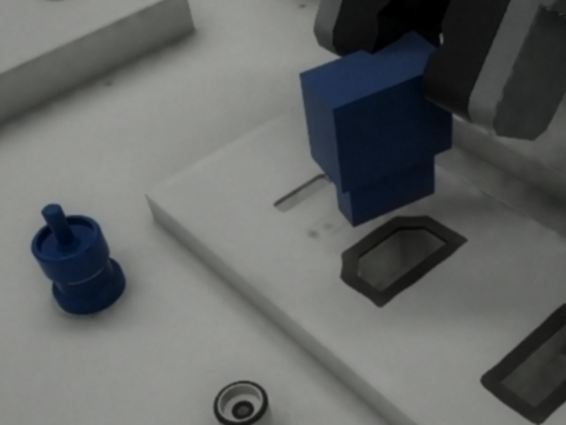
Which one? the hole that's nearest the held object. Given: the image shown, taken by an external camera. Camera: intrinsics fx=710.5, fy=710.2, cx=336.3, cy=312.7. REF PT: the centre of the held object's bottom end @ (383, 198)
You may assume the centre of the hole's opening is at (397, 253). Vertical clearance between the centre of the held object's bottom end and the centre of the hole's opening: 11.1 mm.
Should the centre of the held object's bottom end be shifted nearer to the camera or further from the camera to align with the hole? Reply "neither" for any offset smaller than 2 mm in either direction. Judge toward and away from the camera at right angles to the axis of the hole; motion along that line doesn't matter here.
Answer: Nearer
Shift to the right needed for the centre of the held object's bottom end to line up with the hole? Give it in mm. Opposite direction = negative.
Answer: 2
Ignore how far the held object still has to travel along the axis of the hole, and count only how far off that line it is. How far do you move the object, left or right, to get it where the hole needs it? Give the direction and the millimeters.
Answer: 2 mm right
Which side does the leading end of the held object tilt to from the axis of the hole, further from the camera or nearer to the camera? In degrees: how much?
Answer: 0°
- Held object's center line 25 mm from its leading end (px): (376, 77)
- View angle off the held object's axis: 49°
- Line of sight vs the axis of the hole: 45°
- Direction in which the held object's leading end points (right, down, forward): [0.10, 0.64, 0.76]
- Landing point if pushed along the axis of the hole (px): (385, 241)
